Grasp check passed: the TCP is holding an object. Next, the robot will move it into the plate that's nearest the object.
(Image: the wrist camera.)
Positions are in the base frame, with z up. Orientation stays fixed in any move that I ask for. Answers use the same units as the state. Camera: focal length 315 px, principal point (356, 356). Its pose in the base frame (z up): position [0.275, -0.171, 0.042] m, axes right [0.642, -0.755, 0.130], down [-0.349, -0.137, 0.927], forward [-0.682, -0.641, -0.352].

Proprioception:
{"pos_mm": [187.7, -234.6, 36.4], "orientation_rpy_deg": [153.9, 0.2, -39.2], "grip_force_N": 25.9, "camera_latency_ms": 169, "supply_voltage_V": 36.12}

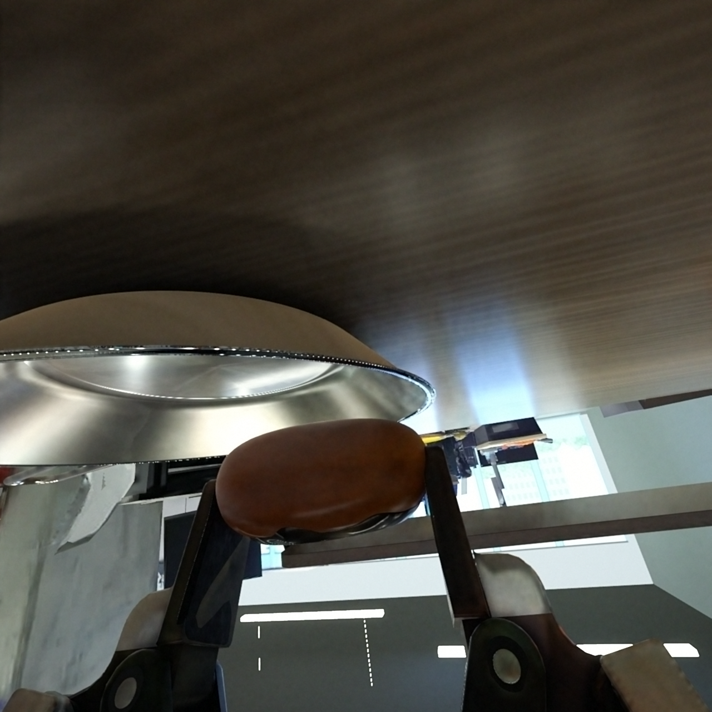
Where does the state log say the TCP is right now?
[187.7, -234.6, 36.4]

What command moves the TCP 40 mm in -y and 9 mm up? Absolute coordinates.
[187.7, -274.6, 45.4]

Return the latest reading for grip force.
25.9 N
